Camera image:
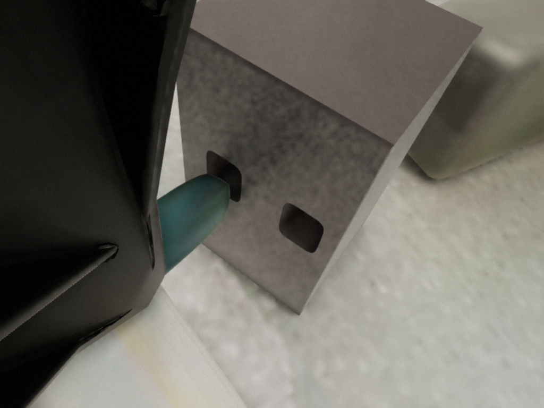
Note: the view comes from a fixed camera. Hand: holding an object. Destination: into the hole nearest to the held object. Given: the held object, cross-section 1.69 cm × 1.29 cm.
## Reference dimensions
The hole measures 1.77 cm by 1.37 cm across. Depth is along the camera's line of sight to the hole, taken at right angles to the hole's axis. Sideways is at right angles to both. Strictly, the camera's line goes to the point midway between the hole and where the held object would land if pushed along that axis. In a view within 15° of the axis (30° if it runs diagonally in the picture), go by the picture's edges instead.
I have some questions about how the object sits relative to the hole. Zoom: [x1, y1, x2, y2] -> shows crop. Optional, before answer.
[120, 120, 280, 280]
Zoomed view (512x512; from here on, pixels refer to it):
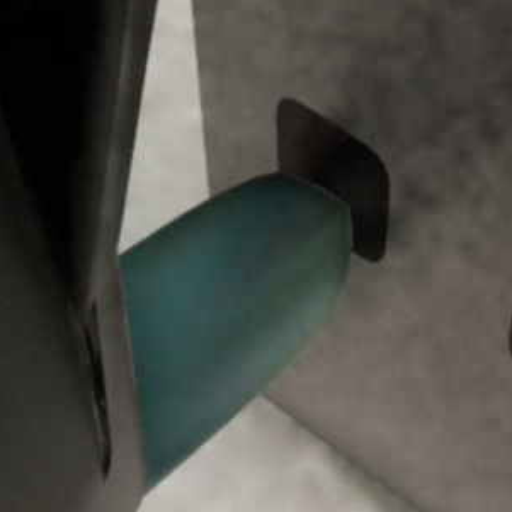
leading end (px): (326, 223)
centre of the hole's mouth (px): (331, 183)
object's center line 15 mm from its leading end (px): (221, 305)
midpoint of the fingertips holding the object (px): (72, 392)
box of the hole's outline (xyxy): [275, 85, 394, 273]
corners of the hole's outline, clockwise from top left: (275, 85), (394, 163), (382, 273), (277, 200)
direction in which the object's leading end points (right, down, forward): [0.56, -0.52, 0.64]
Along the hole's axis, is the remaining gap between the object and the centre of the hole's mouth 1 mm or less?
yes
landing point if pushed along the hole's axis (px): (330, 219)
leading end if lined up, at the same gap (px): (327, 187)
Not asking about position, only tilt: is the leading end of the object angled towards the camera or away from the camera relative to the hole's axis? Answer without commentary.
away
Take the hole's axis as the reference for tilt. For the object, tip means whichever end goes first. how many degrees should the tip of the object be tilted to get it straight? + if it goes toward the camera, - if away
+9°
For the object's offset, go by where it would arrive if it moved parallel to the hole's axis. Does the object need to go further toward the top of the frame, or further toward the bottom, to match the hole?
Further toward the top
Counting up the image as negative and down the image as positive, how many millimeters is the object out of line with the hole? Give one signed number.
+2.4 mm
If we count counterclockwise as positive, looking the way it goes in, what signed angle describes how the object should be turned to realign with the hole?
-7°
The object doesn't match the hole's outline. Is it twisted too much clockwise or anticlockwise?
anticlockwise
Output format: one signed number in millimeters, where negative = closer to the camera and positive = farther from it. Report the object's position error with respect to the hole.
5.4
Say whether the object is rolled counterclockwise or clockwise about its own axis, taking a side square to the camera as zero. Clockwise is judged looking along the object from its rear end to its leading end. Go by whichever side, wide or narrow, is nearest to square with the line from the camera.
counterclockwise
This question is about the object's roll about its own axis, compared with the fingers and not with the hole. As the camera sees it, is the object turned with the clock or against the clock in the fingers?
against
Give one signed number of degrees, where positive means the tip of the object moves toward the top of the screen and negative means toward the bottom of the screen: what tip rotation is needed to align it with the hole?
5
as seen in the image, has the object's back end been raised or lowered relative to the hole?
it's been raised.
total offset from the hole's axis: 5.9 mm
